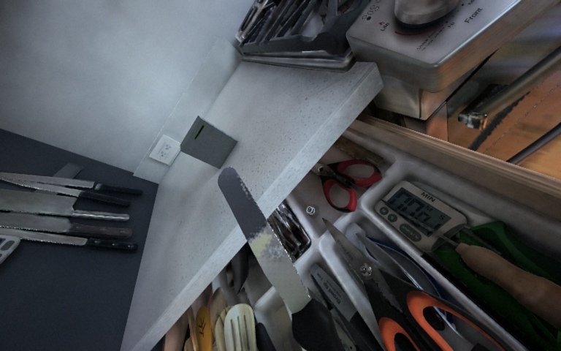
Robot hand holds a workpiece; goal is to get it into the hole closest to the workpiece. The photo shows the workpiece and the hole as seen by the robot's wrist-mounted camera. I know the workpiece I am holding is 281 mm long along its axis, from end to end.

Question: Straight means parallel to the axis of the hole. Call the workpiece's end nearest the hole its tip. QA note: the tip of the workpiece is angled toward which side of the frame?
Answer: Left
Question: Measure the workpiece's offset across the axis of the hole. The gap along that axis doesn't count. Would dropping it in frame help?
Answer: No
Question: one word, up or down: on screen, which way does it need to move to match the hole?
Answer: up
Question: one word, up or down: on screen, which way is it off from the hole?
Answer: down
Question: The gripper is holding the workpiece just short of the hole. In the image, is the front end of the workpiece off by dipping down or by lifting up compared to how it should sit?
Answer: up
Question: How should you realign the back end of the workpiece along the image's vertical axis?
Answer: Tilt it up
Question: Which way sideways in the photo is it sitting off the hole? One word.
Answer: right
